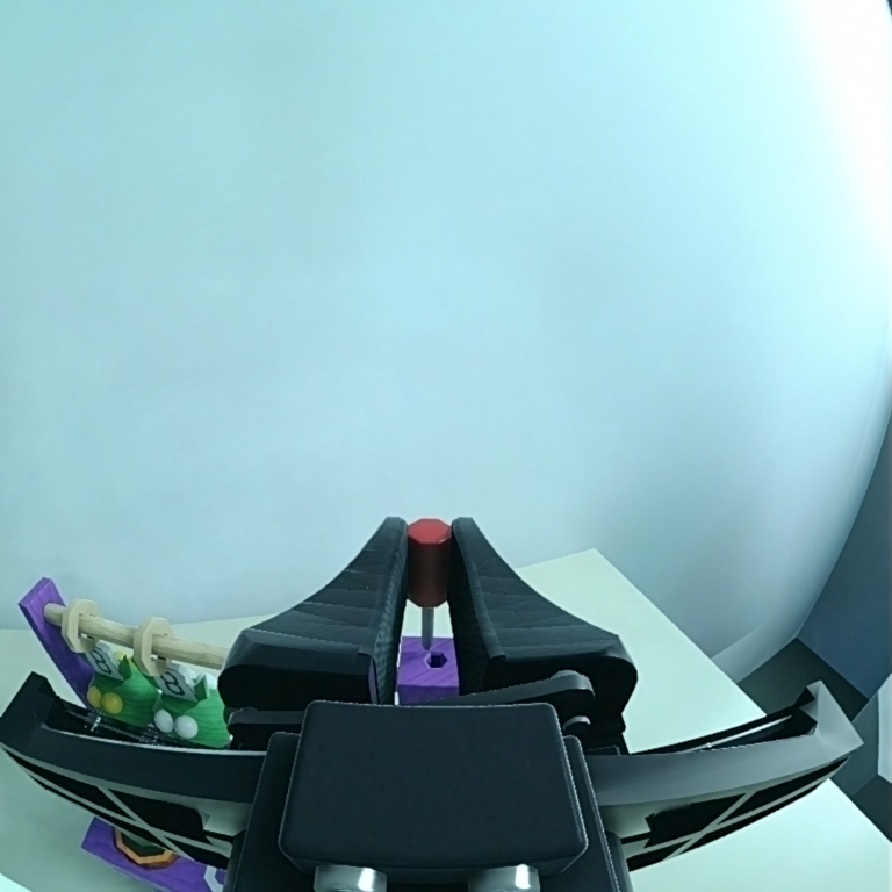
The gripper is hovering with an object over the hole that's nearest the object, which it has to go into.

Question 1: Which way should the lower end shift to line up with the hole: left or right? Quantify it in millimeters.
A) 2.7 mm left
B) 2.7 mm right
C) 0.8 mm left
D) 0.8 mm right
B
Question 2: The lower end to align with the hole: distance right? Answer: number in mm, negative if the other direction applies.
2.7
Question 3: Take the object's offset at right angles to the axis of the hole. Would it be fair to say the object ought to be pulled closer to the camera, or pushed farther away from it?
pulled
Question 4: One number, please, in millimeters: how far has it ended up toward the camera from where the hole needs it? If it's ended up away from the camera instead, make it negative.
-2.9 mm
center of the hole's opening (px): (435, 660)
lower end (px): (427, 648)
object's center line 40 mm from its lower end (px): (428, 552)
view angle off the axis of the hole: 39 degrees
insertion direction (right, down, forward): [-0.02, 0.92, 0.39]
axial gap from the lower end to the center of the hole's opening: 2.7 mm
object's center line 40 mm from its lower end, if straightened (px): (426, 554)
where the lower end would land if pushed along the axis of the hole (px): (427, 653)
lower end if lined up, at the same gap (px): (435, 654)
